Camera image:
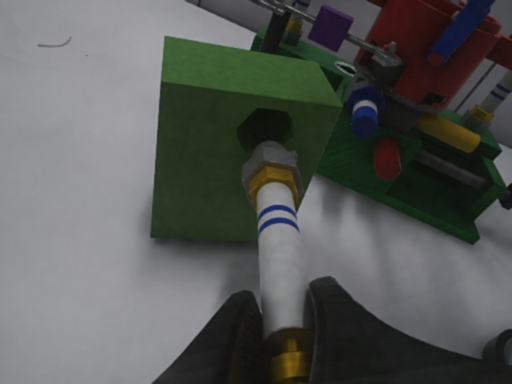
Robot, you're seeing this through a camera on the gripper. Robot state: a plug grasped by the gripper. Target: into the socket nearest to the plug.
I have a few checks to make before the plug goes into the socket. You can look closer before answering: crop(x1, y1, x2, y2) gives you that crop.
crop(140, 80, 420, 360)
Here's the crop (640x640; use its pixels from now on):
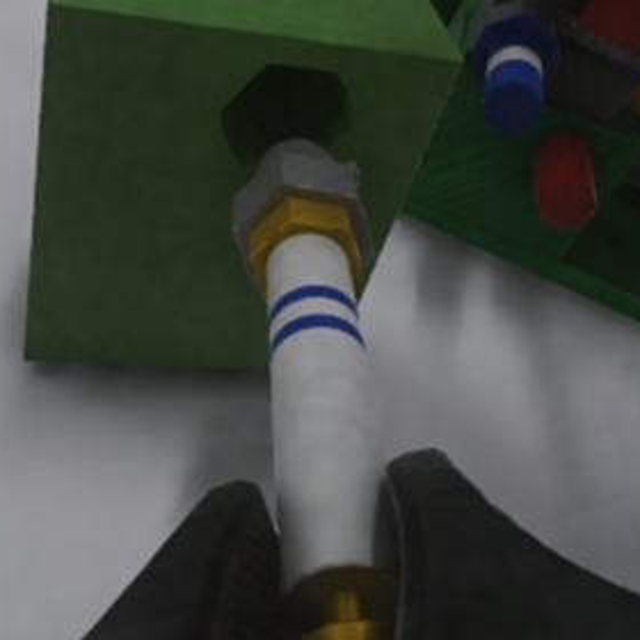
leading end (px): (295, 170)
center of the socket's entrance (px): (287, 119)
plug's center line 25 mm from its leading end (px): (303, 235)
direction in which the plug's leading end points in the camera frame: [-0.02, -0.54, 0.84]
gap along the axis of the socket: 0.83 cm
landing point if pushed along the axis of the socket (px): (288, 146)
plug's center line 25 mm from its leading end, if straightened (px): (319, 256)
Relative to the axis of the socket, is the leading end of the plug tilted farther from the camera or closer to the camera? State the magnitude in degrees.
12 deg farther
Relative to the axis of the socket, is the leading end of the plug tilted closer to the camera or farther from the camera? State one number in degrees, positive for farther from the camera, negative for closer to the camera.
+12
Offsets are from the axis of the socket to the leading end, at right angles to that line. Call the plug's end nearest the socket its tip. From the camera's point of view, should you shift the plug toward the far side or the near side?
The near side
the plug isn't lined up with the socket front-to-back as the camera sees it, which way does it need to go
forward, toward the camera
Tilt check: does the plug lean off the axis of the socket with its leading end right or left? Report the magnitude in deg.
4 deg right
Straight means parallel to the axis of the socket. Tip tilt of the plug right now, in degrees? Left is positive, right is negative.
-4°
